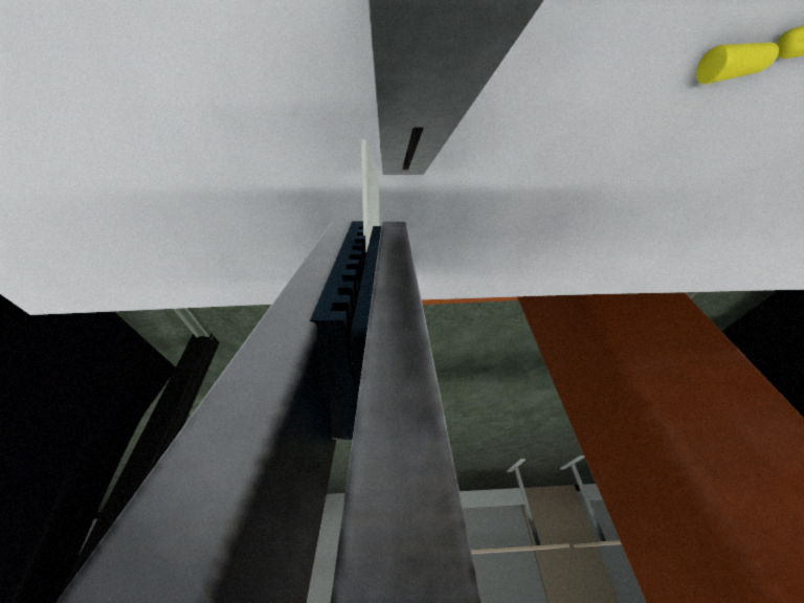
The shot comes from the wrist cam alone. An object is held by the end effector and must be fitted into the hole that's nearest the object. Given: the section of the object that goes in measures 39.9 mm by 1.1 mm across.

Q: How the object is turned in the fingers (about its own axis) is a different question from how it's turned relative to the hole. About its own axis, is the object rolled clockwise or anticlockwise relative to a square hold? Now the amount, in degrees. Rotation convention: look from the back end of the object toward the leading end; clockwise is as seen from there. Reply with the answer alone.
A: 0°
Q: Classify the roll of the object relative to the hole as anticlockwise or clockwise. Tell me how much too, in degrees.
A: anticlockwise, 2°
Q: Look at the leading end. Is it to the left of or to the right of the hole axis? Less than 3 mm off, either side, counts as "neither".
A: left
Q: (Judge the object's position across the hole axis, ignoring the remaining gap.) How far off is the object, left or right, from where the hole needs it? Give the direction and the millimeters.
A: 9.6 mm left
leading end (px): [372, 160]
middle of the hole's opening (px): [409, 154]
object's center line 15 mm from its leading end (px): [373, 220]
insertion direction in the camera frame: [-0.01, -0.97, -0.24]
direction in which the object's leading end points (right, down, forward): [0.01, -0.96, -0.26]
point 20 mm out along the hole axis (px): [410, 236]
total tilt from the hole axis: 2°
